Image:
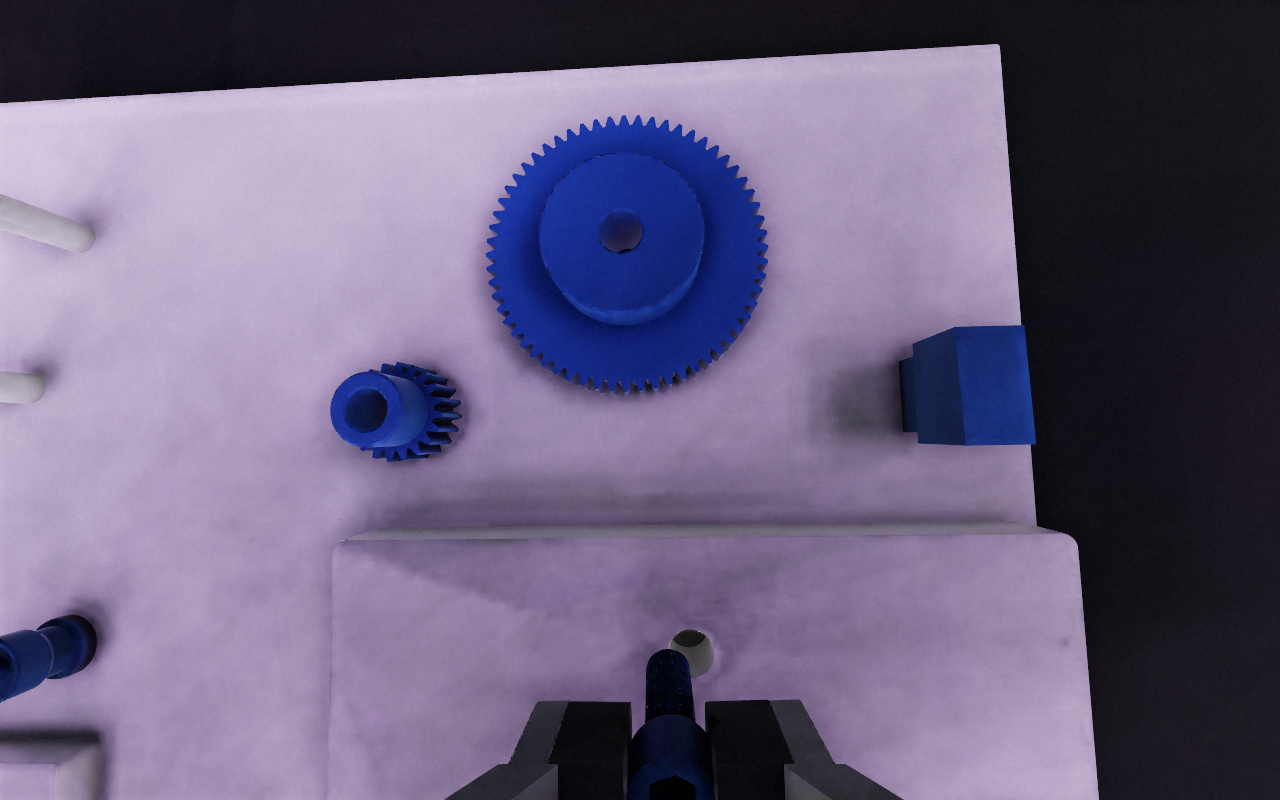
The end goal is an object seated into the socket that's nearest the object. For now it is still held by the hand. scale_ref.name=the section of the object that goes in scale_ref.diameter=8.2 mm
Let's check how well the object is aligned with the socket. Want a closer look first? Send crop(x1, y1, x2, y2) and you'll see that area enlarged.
crop(560, 590, 770, 800)
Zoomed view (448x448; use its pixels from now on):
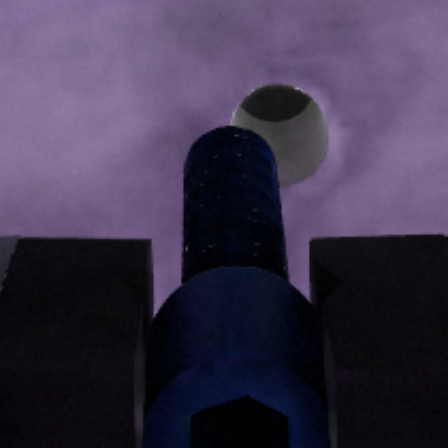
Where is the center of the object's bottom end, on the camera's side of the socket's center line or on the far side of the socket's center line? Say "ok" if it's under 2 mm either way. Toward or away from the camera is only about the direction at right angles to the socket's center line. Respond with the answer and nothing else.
ok
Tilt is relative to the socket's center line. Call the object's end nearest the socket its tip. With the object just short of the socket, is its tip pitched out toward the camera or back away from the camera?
Out toward the camera
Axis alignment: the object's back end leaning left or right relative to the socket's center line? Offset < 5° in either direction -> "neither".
neither
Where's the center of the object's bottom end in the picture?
(230, 165)
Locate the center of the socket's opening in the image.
(279, 135)
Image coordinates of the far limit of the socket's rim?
(282, 185)
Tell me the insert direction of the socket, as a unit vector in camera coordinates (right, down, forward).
[0.05, 0.07, 1.00]
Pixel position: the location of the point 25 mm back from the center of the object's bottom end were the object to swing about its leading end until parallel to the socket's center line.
(231, 346)
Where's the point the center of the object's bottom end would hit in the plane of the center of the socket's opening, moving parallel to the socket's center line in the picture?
(229, 139)
